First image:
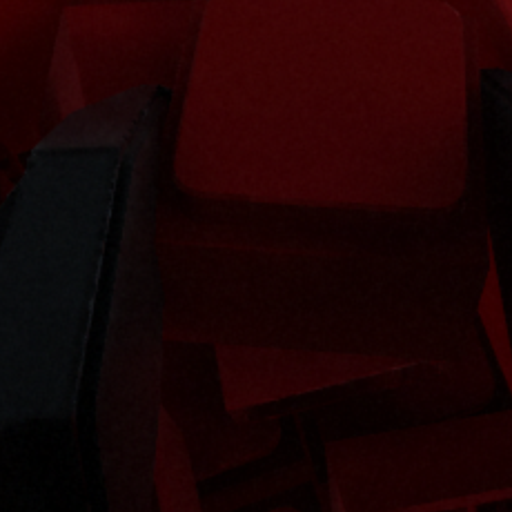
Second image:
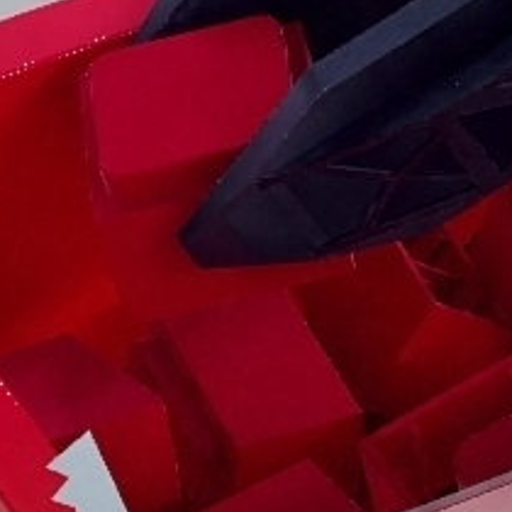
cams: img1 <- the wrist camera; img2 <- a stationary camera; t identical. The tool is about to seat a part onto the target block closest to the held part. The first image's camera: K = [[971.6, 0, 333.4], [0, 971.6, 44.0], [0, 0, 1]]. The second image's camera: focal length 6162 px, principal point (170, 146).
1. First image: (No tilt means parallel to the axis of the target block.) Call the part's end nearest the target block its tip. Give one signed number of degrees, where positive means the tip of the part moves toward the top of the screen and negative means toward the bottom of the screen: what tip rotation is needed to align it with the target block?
14
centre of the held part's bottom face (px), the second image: (231, 224)
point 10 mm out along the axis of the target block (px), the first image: (324, 289)
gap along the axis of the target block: 24.9 mm
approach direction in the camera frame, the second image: [-0.01, 0.75, 0.67]
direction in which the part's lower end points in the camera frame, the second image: [0.24, 0.74, 0.63]

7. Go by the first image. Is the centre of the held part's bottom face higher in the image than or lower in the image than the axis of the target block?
higher

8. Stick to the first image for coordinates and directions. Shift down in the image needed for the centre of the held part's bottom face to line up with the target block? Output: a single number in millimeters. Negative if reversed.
+3.7
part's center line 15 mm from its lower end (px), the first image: (324, 140)
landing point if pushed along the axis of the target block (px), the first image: (327, 281)

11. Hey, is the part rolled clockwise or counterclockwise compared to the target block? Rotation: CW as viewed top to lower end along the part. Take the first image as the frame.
clockwise

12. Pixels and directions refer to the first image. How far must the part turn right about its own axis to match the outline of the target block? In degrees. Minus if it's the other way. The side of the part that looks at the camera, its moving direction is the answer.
+17
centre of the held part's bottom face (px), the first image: (320, 221)
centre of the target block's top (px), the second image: (254, 356)

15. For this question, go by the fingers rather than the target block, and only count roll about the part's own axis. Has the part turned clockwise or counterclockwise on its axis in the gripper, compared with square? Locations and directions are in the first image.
clockwise
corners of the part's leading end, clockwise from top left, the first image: (204, 105), (455, 123), (462, 363), (158, 340)
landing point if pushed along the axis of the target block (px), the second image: (228, 359)

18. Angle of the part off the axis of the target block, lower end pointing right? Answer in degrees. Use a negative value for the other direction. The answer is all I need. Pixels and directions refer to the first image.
-4

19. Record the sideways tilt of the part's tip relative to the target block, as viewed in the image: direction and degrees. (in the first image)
Left, 4°
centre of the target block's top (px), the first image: (326, 309)
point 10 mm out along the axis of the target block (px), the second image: (256, 303)
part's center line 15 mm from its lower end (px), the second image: (204, 141)
